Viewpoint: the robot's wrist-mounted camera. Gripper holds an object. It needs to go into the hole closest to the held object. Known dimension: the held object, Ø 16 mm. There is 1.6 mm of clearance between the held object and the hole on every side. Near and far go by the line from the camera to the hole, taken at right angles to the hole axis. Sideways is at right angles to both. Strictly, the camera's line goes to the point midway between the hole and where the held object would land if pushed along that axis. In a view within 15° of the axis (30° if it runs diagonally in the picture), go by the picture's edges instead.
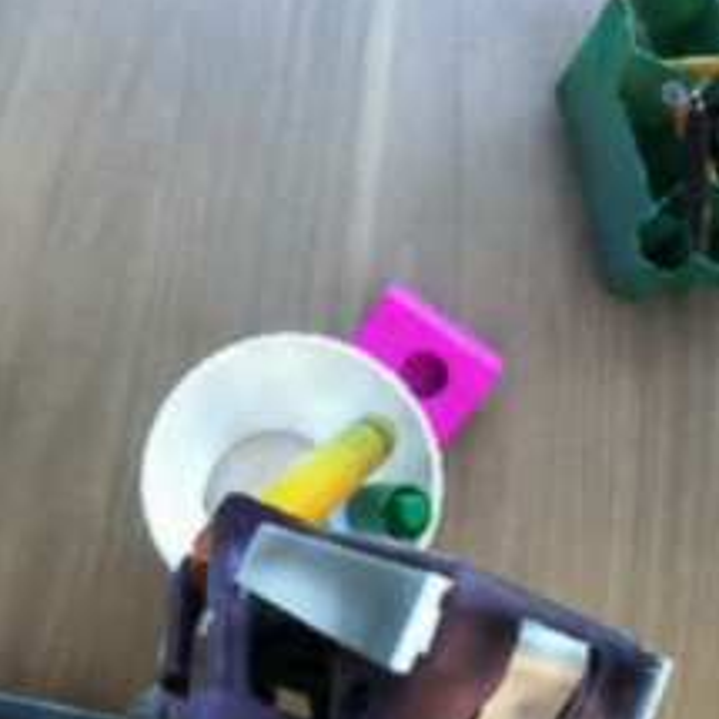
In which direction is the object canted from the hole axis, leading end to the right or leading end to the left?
right
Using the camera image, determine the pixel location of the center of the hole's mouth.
(423, 375)
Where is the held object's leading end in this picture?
(372, 437)
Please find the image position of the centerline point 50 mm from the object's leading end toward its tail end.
(316, 484)
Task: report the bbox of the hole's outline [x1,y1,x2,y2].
[398, 350, 448, 399]
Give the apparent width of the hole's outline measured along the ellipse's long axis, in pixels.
50 px
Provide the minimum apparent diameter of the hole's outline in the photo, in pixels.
48 px
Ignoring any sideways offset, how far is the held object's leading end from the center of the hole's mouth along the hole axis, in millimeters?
Hard to tell from this far: roughly 53 to 90 mm. A closer look would help.
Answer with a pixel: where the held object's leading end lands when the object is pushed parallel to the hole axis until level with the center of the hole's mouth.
(414, 371)
